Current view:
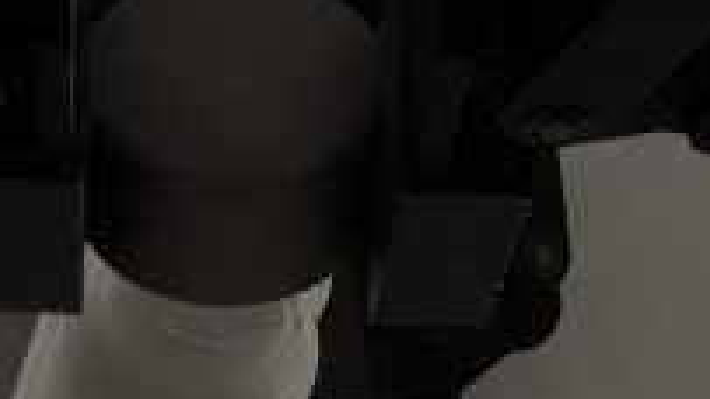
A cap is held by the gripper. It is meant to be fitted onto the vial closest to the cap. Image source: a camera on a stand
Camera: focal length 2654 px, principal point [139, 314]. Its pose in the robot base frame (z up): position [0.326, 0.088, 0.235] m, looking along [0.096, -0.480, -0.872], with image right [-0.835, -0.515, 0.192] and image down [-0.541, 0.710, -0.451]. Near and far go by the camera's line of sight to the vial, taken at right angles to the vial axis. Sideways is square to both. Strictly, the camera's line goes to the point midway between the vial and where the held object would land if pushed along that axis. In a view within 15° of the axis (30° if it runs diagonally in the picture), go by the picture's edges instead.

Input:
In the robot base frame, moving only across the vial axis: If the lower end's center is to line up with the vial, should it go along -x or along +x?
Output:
-x
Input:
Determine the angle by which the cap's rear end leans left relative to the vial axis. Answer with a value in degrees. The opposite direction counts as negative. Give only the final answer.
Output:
14
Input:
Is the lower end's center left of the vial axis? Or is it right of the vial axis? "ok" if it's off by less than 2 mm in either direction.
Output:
ok
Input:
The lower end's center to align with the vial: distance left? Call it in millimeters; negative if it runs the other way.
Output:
-1.3
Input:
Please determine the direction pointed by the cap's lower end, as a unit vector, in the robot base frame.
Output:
[-0.26, 0.12, -0.96]
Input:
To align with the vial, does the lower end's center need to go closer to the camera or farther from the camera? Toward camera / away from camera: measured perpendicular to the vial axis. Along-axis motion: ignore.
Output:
Closer
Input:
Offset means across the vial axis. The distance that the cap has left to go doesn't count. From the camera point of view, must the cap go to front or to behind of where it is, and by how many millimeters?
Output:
To front, 0.9 mm
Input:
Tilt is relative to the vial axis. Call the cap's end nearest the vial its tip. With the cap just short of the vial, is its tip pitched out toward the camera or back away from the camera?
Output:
Out toward the camera
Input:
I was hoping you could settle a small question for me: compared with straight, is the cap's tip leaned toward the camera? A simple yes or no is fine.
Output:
Yes
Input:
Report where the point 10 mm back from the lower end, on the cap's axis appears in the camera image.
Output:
[230, 93]
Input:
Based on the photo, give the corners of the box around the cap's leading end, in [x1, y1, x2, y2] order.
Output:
[73, 95, 373, 312]
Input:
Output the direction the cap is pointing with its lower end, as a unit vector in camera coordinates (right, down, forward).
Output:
[-0.02, 0.66, 0.75]
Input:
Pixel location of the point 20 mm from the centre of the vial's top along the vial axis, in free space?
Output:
[294, 90]
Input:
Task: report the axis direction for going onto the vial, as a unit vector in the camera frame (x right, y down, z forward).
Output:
[-0.19, 0.45, 0.87]
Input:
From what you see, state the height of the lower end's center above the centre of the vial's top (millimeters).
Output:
3.6 mm
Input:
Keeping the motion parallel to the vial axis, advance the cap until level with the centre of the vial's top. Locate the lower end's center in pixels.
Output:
[212, 225]
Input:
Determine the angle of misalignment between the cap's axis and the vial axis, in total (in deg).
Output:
17°
